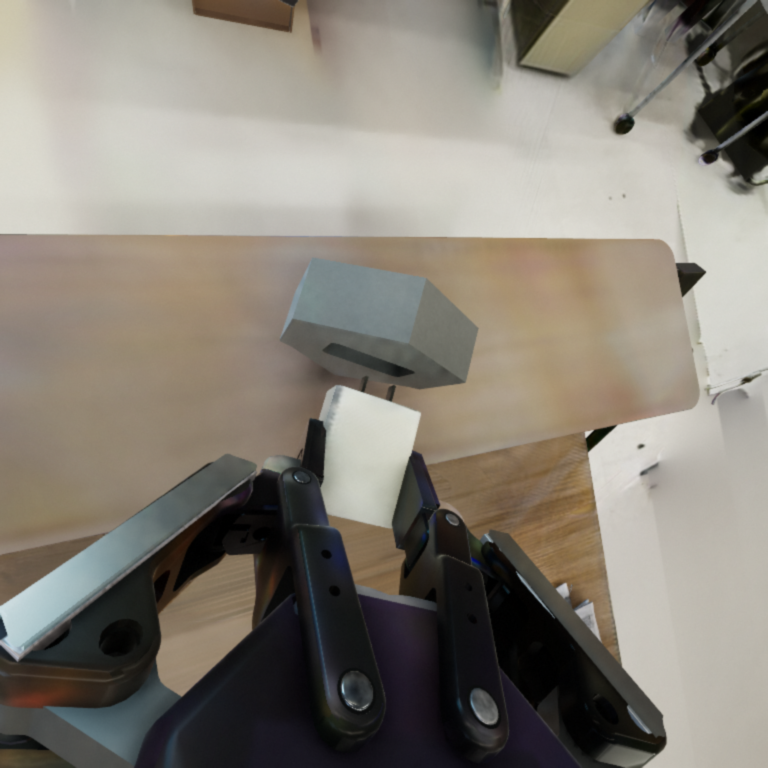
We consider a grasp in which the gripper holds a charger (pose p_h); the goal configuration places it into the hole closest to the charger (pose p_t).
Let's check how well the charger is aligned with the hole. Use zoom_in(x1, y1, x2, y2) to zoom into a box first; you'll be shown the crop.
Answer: zoom_in(200, 340, 490, 630)
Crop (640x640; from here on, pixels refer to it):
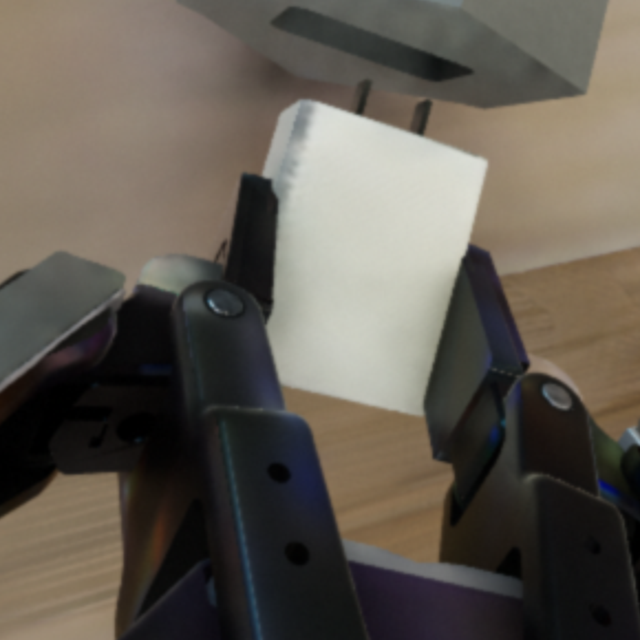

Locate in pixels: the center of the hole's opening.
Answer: (370, 47)

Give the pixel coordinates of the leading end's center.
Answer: (395, 91)

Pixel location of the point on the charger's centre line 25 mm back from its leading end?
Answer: (361, 216)

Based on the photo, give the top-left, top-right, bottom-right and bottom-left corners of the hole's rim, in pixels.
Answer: (265, 24), (293, 3), (481, 71), (433, 83)

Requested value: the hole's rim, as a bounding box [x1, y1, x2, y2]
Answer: [265, 3, 481, 83]

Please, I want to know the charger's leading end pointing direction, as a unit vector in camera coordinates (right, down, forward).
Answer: [0.25, -0.94, 0.23]

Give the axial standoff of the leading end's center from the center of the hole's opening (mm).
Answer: 7.8

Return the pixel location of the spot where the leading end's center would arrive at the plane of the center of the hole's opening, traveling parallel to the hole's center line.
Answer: (405, 54)

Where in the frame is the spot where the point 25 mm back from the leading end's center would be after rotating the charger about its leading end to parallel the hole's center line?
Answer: (360, 216)

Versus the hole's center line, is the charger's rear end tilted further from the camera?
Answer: No

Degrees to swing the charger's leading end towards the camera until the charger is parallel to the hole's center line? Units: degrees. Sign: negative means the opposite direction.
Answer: 3.2

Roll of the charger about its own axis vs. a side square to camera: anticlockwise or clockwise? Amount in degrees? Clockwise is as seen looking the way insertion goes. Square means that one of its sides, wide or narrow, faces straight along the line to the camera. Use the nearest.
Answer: 15.8 deg clockwise
